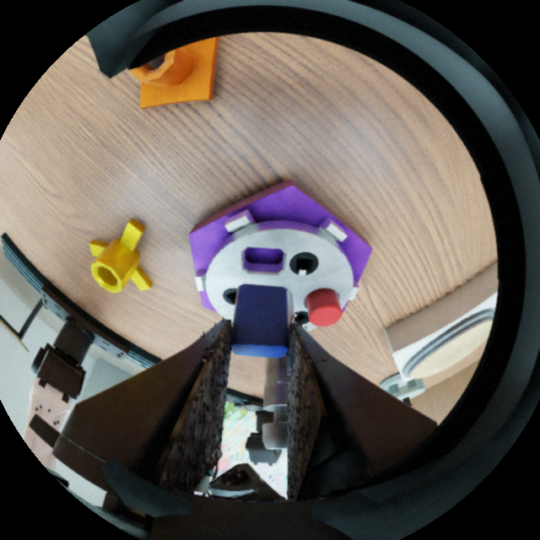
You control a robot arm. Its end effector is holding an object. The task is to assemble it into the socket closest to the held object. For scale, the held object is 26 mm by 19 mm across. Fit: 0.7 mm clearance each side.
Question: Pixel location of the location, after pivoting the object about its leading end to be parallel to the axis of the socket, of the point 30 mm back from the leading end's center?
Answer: (259, 343)

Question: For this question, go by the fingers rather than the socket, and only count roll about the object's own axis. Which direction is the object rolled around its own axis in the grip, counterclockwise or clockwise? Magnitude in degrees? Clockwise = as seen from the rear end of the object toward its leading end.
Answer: Clockwise, 2°

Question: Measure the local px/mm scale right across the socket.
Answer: 1.5

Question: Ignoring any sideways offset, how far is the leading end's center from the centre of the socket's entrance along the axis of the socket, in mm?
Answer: 33 mm

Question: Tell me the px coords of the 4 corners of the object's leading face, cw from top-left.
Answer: (237, 281), (289, 285), (283, 304), (238, 301)

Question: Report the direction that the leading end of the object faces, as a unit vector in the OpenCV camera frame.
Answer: [0.02, -0.77, 0.64]

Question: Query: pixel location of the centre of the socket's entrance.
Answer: (263, 261)

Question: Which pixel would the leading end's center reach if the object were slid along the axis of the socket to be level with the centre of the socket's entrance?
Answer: (264, 257)

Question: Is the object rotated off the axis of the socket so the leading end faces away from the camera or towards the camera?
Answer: Towards

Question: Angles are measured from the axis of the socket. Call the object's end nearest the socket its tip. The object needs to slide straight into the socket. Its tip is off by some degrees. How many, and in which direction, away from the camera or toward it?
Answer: 10 degrees, toward the camera.

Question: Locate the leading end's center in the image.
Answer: (262, 294)

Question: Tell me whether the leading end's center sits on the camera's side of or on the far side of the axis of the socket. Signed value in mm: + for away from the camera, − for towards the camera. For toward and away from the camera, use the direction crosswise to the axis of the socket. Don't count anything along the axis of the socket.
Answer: -4

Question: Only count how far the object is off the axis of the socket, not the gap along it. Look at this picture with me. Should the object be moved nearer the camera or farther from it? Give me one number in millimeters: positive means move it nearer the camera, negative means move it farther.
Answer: -4 mm

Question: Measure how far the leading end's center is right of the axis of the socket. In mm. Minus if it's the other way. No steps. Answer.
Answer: 0

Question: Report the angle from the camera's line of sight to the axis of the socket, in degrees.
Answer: 38°

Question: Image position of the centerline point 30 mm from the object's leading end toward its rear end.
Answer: (259, 348)

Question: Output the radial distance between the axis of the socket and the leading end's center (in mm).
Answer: 4 mm

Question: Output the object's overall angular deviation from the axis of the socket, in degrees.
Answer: 10°
